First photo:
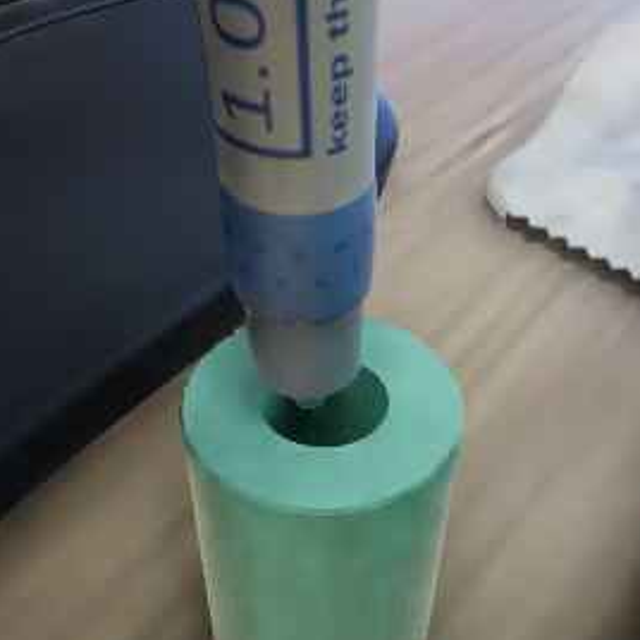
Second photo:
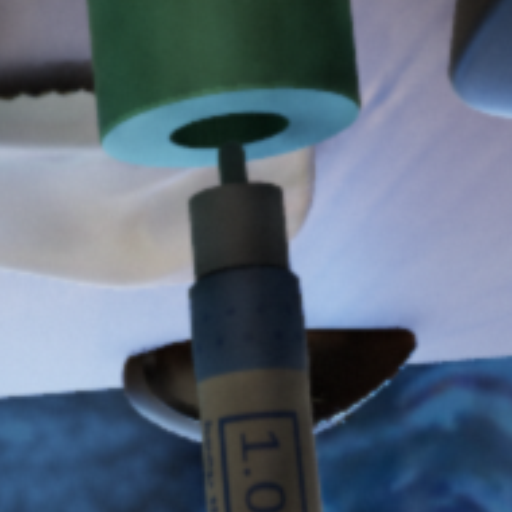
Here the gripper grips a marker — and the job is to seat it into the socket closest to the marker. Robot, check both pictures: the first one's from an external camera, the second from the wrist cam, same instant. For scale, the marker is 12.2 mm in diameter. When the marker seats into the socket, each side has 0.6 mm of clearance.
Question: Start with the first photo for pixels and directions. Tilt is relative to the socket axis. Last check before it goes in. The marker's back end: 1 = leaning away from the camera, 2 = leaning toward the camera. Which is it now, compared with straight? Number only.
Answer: 2
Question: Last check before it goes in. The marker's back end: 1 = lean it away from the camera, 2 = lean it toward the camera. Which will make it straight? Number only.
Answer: 1
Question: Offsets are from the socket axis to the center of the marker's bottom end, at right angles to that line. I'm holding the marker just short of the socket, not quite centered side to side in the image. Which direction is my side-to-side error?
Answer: Leftward.
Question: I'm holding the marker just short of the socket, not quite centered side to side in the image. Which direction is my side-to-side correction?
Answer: Rightward.
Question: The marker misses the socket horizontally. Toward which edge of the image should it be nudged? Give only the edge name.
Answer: right
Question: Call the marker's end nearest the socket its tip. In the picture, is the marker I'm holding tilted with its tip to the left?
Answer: No
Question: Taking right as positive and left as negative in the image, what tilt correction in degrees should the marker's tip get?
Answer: -2°
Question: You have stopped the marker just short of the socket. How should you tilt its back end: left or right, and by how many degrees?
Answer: Right, 2°
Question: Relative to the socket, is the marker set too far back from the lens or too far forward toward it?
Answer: Too far forward toward the lens, 3 mm.
